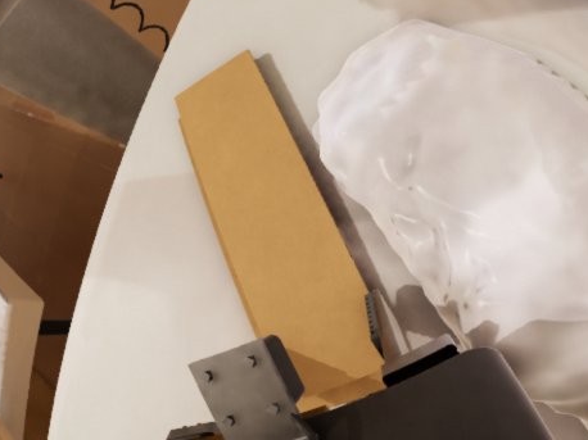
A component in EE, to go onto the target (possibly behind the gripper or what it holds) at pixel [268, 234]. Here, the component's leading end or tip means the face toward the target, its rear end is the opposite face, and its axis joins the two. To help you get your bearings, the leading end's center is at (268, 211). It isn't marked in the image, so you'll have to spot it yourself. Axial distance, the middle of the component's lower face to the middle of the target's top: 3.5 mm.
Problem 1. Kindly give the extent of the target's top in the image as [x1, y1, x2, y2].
[177, 70, 399, 420]

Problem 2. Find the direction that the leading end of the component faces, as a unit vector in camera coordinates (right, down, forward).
[0.37, 0.32, 0.87]

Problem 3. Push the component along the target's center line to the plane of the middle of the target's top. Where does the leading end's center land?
(270, 211)

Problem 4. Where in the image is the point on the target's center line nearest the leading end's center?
(266, 233)

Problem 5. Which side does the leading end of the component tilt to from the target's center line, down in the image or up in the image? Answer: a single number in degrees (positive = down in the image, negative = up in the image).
-1

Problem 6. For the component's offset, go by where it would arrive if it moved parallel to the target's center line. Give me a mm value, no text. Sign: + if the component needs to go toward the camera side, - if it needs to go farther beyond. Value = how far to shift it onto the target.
2.8

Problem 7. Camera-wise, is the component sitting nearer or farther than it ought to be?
farther

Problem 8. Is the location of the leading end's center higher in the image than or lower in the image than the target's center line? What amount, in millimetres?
Higher, 13.0 mm

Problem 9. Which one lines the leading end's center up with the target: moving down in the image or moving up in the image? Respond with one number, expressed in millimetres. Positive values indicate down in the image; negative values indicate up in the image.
13.0
